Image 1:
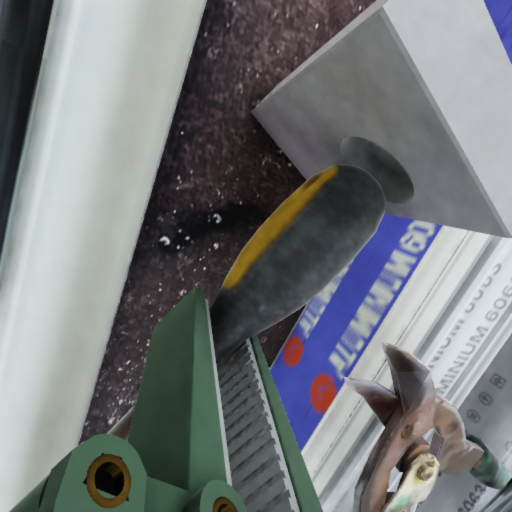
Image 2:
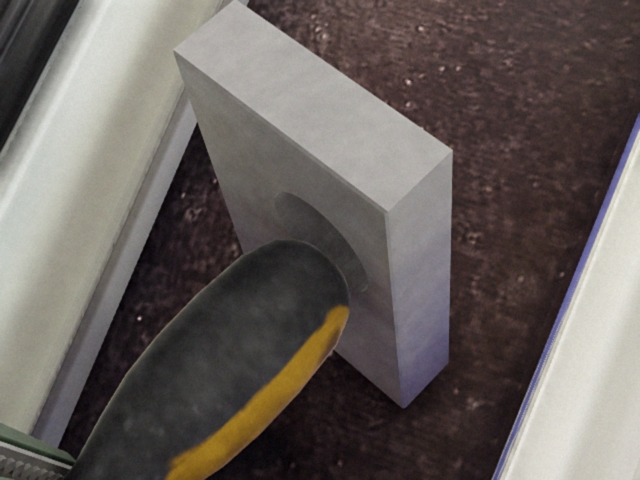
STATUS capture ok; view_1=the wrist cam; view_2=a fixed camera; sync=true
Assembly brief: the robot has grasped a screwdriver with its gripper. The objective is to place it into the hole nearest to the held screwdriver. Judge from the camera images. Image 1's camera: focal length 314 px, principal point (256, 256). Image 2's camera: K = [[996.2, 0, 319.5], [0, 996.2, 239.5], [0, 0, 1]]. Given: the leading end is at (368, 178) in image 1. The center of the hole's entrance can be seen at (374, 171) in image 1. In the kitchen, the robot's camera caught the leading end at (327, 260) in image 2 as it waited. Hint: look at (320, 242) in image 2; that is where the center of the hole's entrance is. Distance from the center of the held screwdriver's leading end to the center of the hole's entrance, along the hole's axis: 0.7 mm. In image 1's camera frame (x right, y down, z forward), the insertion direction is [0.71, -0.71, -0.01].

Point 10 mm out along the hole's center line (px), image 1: (353, 192)
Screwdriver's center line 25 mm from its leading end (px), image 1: (319, 228)
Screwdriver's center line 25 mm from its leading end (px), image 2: (254, 337)
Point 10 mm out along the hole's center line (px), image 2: (290, 271)
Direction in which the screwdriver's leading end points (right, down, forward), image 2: [0.66, -0.69, 0.28]
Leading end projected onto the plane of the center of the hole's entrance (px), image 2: (329, 258)
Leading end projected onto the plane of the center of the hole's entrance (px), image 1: (369, 176)
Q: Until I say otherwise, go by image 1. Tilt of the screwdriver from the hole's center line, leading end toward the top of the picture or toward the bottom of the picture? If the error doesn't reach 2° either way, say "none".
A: none
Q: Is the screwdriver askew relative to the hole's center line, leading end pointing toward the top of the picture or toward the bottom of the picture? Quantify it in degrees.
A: Up, 1°
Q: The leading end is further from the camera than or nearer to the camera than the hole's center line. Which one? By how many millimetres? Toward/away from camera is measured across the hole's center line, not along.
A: Further, 5.4 mm
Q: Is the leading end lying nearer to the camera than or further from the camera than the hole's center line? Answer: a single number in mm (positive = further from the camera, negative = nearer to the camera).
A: +5.4
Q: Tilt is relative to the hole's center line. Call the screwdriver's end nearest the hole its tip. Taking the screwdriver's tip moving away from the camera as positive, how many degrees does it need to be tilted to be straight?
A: 3°
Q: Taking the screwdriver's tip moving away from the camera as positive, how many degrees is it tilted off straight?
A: -3°
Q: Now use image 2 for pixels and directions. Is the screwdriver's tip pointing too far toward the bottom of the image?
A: No
